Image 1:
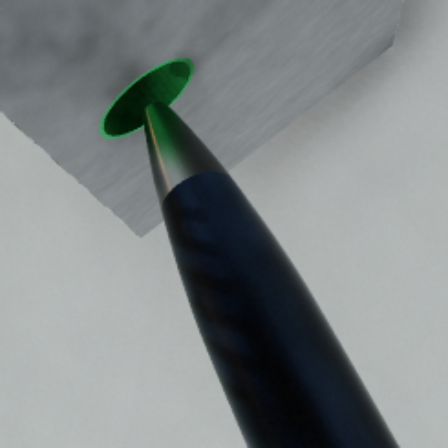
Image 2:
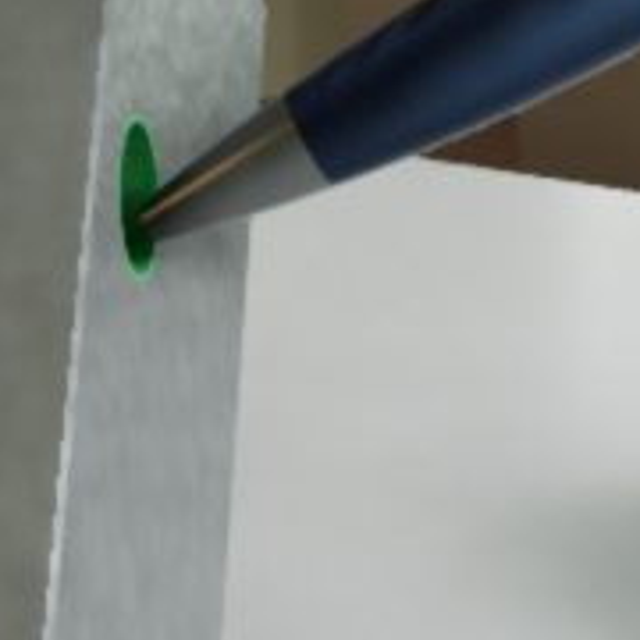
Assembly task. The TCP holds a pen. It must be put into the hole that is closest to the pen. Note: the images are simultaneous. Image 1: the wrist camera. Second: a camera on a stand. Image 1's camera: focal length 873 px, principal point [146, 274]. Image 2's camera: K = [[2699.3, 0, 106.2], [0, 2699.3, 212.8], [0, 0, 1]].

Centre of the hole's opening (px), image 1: [147, 99]
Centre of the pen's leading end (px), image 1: [155, 112]
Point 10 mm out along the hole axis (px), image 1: [200, 166]
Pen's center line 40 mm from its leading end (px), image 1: [298, 404]
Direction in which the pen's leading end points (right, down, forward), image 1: [-0.31, -0.76, 0.58]
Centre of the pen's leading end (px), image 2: [148, 225]
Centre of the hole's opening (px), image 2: [139, 197]
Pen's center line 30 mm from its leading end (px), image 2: [491, 41]
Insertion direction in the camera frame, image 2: [-0.97, 0.02, 0.26]
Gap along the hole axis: 0.0009 m
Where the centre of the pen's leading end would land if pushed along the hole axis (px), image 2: [136, 225]
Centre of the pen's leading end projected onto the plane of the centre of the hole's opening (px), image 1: [151, 106]
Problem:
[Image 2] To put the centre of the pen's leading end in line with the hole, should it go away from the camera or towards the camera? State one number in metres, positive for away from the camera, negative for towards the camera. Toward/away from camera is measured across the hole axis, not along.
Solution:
0.0009
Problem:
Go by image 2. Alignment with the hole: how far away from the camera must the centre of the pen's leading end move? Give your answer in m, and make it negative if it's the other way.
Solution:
0.0009
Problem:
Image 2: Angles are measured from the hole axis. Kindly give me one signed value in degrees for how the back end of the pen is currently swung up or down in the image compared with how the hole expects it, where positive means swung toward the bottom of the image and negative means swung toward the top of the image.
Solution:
-26°
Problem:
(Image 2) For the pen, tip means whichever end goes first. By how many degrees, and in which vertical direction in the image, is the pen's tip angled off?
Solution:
26° down
